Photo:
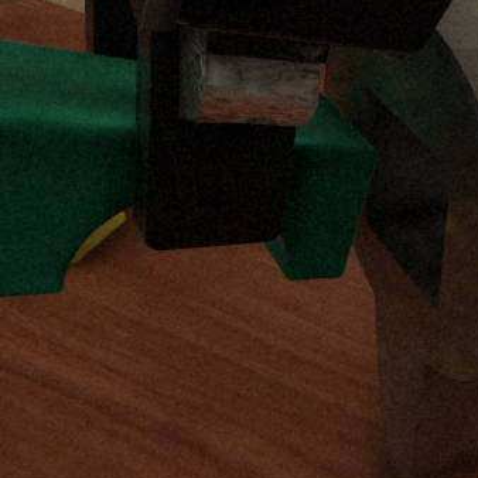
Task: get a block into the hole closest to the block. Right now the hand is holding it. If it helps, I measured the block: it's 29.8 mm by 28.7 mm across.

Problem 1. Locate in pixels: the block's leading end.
[331, 182]
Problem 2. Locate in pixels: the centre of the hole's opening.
[402, 201]
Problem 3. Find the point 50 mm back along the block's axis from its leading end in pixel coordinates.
[37, 168]
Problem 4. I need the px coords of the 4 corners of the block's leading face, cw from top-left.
[319, 86], [381, 152], [344, 280], [290, 207]
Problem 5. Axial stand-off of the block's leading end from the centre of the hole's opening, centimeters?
0.64 cm
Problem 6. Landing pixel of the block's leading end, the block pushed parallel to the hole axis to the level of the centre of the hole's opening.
[360, 176]
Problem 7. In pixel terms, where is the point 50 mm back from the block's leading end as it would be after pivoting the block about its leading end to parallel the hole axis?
[51, 243]
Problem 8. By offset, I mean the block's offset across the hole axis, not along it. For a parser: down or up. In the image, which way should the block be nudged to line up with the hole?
down
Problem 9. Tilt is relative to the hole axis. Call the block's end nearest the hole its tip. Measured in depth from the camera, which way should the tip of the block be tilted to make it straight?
Toward the camera
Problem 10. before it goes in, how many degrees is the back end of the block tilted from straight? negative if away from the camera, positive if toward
+10°
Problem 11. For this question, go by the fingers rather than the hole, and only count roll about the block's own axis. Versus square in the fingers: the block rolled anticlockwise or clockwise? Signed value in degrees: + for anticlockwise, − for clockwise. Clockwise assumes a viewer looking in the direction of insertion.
1
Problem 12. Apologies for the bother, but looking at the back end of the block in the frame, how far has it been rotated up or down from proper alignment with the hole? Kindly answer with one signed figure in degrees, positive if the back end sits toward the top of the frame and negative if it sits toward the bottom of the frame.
+13°
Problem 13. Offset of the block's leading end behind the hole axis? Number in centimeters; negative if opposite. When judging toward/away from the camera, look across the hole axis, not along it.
1.86
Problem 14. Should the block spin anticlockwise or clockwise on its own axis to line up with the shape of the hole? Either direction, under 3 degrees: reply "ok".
ok
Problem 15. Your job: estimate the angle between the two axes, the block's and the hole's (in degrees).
17 degrees
